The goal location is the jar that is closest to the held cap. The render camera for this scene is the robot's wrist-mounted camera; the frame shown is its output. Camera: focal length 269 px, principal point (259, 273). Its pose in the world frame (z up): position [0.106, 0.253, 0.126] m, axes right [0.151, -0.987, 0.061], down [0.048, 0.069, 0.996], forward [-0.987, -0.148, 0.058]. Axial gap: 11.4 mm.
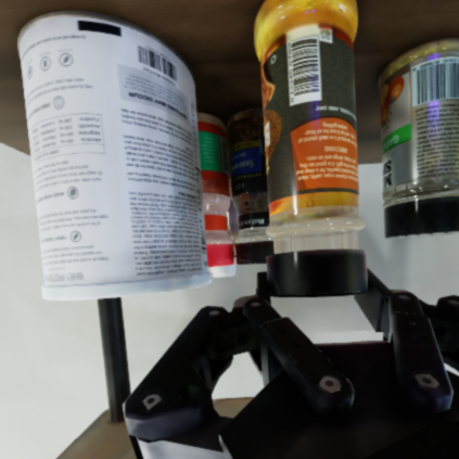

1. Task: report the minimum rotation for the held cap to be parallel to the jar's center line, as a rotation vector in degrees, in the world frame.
[2, -5, 0]
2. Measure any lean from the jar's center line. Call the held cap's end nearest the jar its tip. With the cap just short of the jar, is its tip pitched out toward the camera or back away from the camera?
Back away from the camera
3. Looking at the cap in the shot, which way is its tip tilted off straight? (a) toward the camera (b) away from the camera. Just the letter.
b
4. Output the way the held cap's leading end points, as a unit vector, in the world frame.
[-0.08, -0.03, -1.00]
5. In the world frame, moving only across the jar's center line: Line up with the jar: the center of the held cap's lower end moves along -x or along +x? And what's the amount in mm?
-x, 0.2 mm
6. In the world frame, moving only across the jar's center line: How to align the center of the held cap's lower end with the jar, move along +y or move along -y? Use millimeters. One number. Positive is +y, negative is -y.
-0.4
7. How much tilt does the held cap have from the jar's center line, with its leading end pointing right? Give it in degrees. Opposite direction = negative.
0
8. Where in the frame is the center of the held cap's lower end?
(314, 254)
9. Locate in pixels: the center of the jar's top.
(314, 234)
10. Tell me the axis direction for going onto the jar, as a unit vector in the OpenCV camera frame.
[-0.06, -1.00, -0.06]
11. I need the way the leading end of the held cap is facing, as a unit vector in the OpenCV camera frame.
[-0.04, -1.00, 0.03]
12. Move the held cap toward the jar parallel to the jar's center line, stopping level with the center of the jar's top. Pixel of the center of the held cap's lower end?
(313, 234)
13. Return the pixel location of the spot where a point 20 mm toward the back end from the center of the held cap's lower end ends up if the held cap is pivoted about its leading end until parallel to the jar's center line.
(316, 289)
